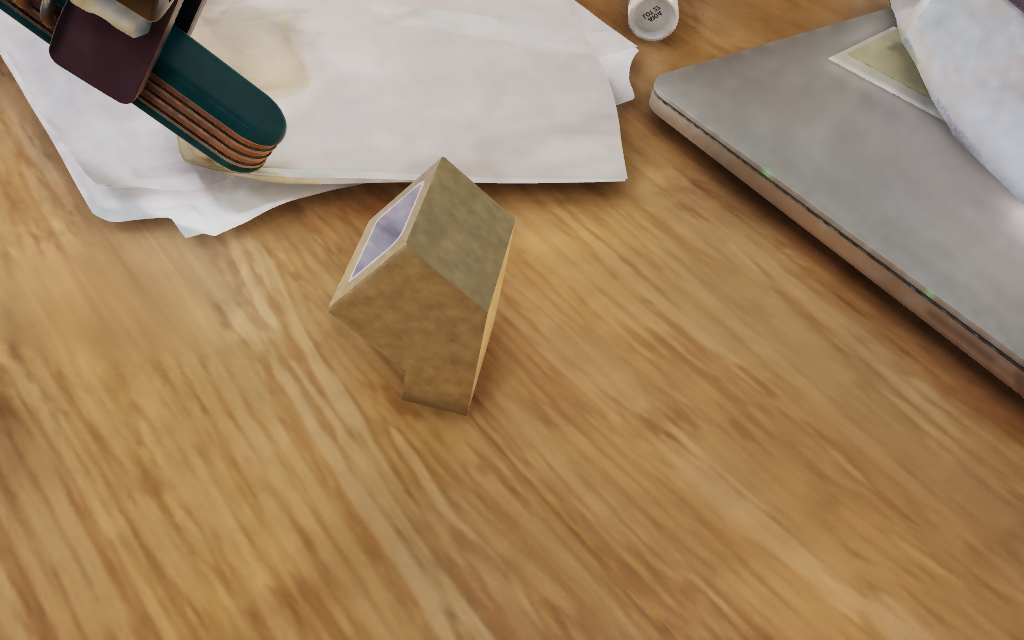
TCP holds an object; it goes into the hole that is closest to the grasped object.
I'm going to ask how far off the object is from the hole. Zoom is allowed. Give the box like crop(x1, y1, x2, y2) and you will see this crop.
crop(120, 10, 470, 360)
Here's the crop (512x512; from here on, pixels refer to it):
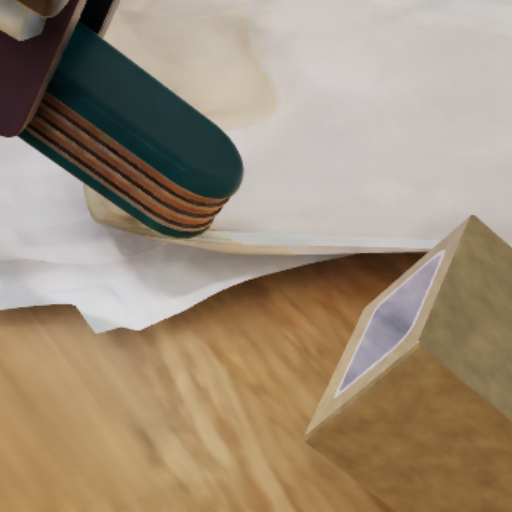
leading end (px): (225, 206)
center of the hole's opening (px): (391, 320)
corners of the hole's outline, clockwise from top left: (377, 307), (444, 248), (407, 335), (336, 394)
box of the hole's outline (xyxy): [336, 248, 444, 394]
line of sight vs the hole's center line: 77 degrees
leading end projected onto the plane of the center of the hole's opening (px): (362, 316)

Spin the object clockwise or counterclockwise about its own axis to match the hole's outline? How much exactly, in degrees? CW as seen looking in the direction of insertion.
clockwise, 5 degrees

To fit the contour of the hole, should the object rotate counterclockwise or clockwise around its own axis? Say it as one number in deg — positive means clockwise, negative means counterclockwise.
+5

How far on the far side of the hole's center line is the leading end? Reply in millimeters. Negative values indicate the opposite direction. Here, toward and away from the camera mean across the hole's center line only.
+21.3

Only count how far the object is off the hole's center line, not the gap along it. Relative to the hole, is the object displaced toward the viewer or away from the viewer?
Away from the viewer

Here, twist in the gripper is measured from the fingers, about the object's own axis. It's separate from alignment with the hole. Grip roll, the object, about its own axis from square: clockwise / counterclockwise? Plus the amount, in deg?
counterclockwise, 5 degrees

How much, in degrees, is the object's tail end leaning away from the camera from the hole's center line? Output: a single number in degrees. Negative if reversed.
+3

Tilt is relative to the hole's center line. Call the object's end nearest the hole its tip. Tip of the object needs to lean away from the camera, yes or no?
Yes
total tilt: 4 degrees
